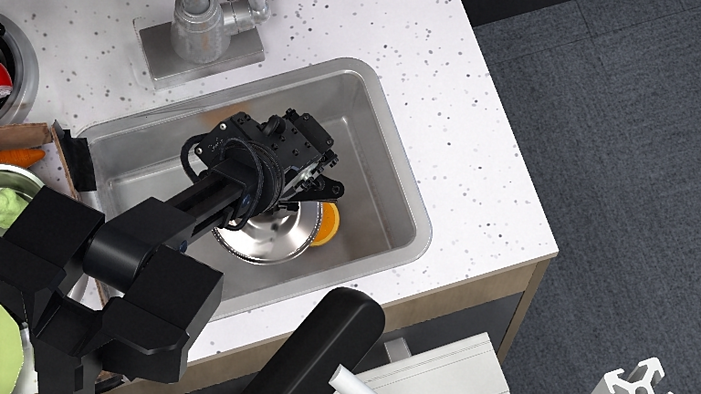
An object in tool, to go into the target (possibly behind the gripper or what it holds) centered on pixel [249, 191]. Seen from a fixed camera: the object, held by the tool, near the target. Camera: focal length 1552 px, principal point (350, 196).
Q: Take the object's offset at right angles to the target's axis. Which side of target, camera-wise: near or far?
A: Near.

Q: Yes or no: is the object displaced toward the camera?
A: Yes

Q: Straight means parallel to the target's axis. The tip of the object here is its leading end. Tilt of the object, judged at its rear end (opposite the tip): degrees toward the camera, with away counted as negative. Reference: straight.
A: 5.0°

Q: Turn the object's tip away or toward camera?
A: toward

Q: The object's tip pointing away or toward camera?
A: away

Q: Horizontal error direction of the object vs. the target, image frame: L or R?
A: R

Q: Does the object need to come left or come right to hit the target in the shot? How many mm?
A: Left, 10.0 mm

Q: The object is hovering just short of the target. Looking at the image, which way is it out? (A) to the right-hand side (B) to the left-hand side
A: A

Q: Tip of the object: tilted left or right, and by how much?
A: Left by 6.7°

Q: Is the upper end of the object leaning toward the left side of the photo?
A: No

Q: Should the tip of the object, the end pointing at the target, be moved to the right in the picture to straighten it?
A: Yes
